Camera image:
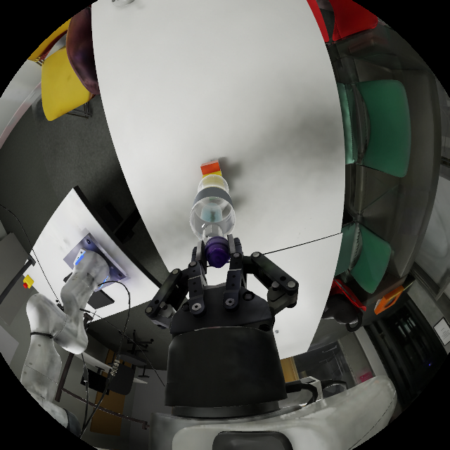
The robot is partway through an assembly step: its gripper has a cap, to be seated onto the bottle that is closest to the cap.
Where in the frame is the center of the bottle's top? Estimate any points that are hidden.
[212, 241]
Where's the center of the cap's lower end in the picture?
[218, 248]
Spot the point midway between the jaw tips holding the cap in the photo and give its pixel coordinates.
[217, 243]
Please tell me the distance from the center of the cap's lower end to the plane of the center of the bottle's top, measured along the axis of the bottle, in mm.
13 mm
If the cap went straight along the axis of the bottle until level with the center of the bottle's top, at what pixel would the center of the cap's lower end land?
[217, 242]
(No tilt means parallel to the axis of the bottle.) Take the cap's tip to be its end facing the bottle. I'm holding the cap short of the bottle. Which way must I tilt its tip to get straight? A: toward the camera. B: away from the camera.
A
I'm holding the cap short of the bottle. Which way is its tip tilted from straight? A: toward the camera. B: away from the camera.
B
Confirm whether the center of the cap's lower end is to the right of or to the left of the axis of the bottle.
right
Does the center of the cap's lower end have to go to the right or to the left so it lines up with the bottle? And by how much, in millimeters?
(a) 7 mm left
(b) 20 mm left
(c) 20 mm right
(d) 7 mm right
a
